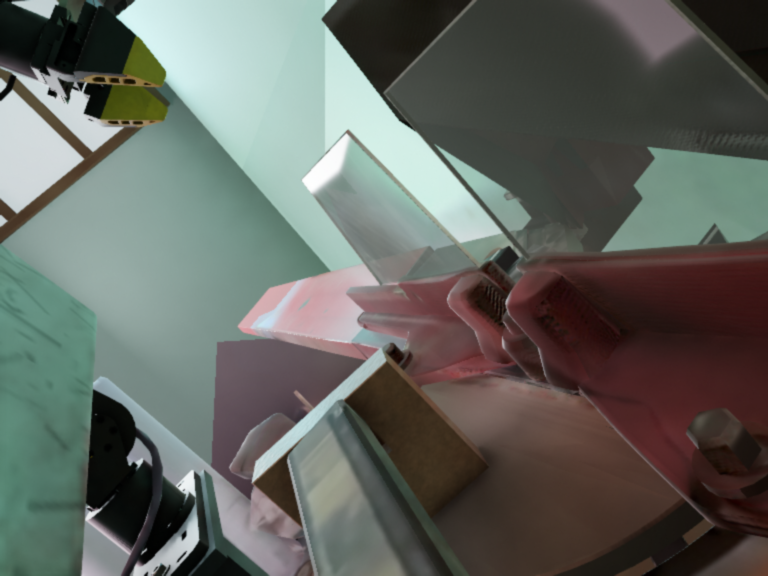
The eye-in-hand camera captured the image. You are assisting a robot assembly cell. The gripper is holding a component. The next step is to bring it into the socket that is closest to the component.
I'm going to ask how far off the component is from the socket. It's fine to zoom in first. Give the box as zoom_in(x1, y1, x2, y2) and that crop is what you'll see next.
zoom_in(140, 216, 500, 576)
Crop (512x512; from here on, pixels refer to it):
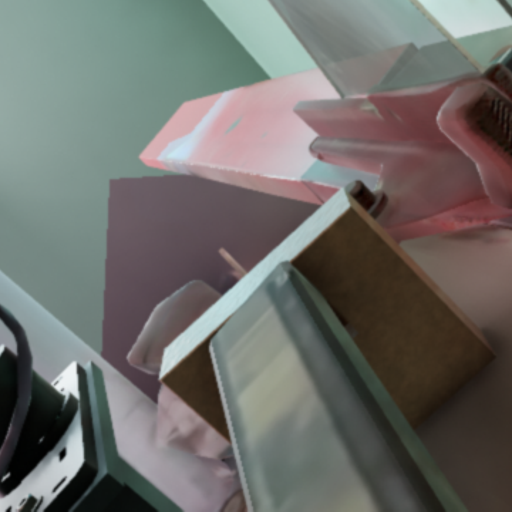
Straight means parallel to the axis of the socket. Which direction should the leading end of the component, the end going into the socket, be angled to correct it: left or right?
right
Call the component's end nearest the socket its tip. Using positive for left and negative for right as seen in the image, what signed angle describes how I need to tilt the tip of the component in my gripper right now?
-12°
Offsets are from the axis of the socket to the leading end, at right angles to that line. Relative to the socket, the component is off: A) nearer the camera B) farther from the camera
A
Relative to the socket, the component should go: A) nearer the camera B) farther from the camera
B
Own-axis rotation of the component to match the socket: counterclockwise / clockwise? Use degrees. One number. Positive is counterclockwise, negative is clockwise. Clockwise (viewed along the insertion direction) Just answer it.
-2
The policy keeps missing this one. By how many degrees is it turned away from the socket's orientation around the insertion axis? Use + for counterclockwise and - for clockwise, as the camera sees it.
2°
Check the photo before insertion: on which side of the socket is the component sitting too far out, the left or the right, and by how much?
The left, 7 mm
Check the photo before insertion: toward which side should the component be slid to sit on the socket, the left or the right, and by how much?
The right, 7 mm
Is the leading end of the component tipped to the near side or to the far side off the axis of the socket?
Far side
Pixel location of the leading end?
[263, 317]
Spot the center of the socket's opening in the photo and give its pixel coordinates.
[290, 353]
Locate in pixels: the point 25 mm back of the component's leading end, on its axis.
[283, 346]
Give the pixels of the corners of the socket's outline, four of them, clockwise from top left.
[219, 374], [315, 288], [359, 332], [265, 417]
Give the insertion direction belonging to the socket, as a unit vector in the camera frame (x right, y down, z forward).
[-0.12, -0.19, 0.97]
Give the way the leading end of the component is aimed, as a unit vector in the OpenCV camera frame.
[-0.32, -0.08, 0.94]
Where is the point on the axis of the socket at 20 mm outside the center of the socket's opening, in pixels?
[294, 386]
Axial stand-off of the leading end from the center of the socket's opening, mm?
4 mm
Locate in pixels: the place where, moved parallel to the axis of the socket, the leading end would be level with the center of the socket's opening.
[262, 311]
